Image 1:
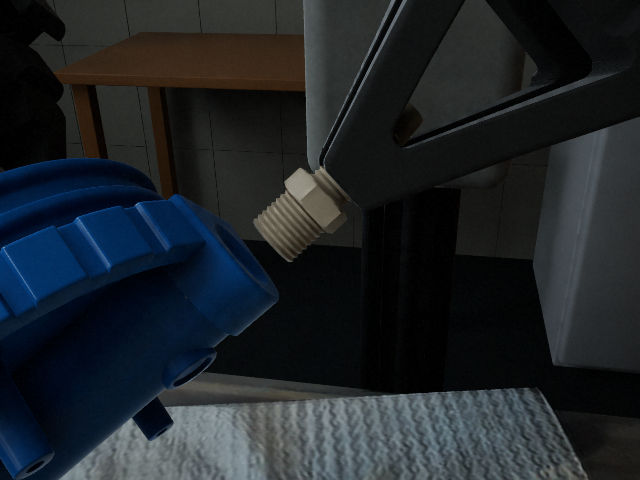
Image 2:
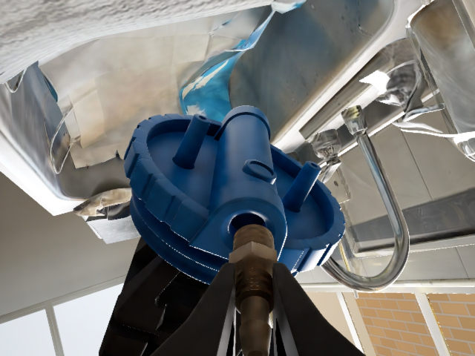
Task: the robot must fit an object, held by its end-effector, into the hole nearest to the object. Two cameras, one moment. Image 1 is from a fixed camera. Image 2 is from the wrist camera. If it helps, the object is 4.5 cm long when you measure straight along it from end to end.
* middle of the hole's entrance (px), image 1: [241, 253]
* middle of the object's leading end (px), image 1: [271, 242]
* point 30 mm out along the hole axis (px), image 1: [339, 169]
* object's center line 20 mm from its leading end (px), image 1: [335, 183]
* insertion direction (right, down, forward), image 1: [-0.76, 0.65, 0.05]
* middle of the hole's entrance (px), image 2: [247, 232]
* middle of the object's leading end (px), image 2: [253, 239]
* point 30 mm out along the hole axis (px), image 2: [248, 293]
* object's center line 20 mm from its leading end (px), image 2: [254, 281]
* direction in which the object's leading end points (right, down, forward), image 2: [0.02, -0.48, 0.88]
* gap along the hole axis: 7.3 mm
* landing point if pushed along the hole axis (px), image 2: [252, 227]
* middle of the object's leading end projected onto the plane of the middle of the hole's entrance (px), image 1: [247, 262]

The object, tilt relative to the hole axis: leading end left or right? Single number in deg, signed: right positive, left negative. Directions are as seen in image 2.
1

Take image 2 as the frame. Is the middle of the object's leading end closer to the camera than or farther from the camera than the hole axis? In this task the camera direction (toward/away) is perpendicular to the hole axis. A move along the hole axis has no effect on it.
closer

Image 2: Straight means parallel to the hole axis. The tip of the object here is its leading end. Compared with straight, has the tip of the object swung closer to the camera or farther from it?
closer

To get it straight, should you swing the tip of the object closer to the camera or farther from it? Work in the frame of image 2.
farther
